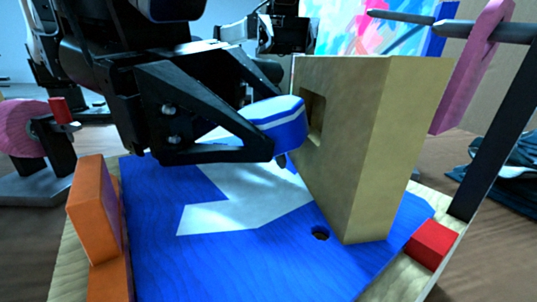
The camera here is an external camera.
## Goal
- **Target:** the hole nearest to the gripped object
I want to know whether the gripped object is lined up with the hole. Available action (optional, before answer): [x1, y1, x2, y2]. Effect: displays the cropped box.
[250, 70, 350, 170]
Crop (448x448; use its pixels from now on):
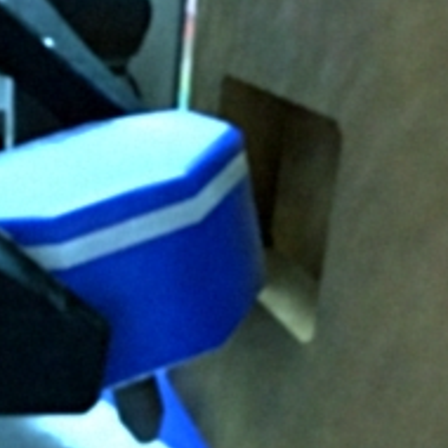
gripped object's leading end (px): (229, 197)
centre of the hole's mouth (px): (261, 195)
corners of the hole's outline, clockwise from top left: (221, 71), (345, 123), (310, 350), (204, 244)
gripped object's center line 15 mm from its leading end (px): (138, 229)
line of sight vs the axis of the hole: 69°
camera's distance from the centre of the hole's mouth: 14.6 cm
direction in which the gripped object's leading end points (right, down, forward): [0.93, -0.34, 0.14]
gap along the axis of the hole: 5.1 mm
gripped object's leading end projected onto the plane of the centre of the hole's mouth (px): (261, 197)
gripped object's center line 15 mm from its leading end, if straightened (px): (133, 198)

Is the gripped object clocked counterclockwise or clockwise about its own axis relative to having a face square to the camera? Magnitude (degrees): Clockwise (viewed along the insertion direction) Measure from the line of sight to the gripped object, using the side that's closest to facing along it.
19° clockwise

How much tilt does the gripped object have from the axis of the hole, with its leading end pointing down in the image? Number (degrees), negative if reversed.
-18

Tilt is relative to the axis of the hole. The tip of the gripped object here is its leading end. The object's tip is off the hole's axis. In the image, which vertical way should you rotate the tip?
Down

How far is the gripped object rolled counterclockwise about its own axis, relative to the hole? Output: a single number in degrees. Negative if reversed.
2
